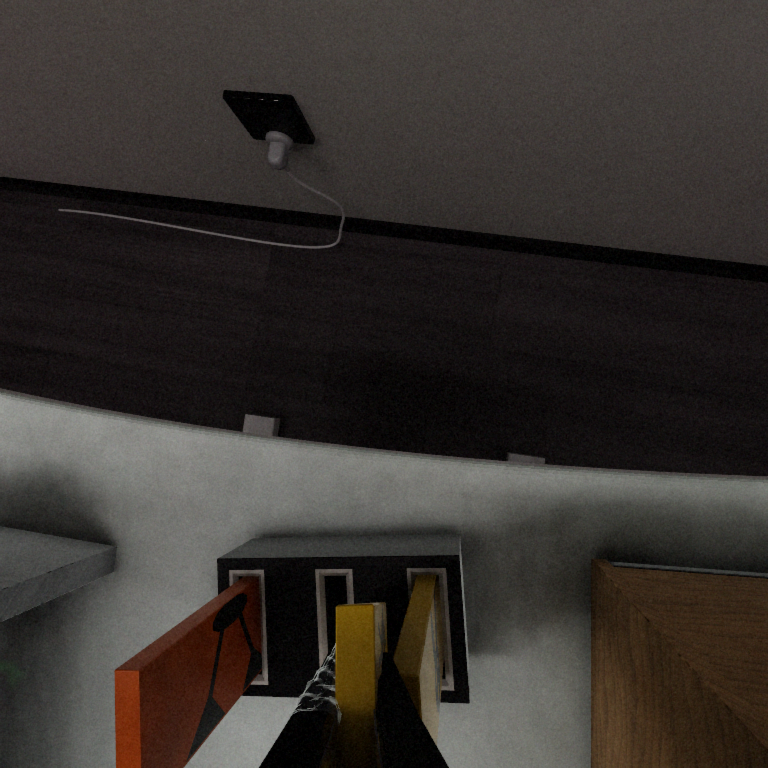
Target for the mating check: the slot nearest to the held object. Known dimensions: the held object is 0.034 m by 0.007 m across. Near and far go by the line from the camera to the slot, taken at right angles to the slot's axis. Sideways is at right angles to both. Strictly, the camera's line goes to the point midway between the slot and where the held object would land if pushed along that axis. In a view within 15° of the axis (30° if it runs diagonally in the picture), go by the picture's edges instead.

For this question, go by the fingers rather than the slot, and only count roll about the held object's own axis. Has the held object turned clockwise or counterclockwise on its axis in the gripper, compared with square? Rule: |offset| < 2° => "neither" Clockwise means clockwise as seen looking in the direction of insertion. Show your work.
Across its leading end, its midline runs from (367, 657) to (387, 656)
Square in the fingers, that would run from (367, 657) to (387, 657)
So it's rolled about 1° counterclockwise
Final answer: neither
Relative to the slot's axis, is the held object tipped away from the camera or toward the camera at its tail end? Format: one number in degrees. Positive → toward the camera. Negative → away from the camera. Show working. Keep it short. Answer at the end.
If it were straight, the held object would be seen about 27° from end-on
It's seen about 6° from end-on
Its tail end leans 27 - 6 = 21° toward the camera, so its leading end points away from the camera
Final answer: +21
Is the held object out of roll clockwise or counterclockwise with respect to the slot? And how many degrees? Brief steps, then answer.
Across its leading end, its midline runs from (367, 657) to (387, 656)
Matched to the slot, that would run from (367, 657) to (387, 657)
So it's rolled about 0°
Final answer: 0°
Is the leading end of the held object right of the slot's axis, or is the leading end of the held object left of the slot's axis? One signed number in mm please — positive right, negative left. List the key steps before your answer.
Leading end at (377, 657), slot at (336, 627)
Gap along the axis ≈ 7.5 mm
Pushed straight in, it lands at (381, 647)
Its miss has a component of 49.0 px right
Scale that way ≈ 2.83 px/mm
Offset = 49.0 / 2.83 = 17.3 mm
Final answer: +17.3
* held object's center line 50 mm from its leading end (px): (369, 679)
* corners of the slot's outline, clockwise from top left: (319, 574), (347, 574), (353, 682), (325, 681)
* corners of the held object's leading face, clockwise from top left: (366, 603), (386, 602), (389, 716), (368, 717)
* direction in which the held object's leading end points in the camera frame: [0.03, 0.41, 0.91]
